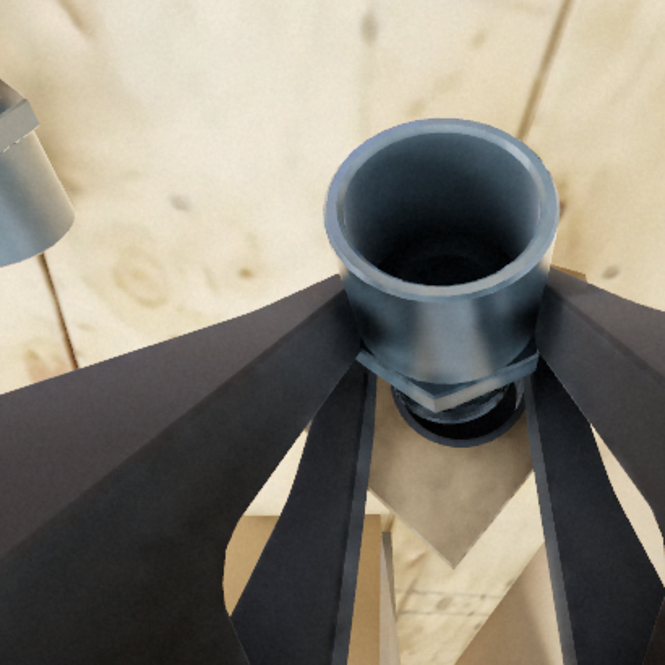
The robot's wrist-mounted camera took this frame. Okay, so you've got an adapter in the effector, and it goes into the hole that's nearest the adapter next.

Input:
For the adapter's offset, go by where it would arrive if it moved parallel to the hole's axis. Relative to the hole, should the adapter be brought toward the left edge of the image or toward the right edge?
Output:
It should be brought toward the right edge.
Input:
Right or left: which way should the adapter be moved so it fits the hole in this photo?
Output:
right
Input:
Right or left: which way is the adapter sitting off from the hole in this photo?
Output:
left
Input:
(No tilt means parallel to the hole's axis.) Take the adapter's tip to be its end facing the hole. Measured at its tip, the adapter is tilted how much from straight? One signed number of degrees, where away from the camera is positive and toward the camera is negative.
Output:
-9°
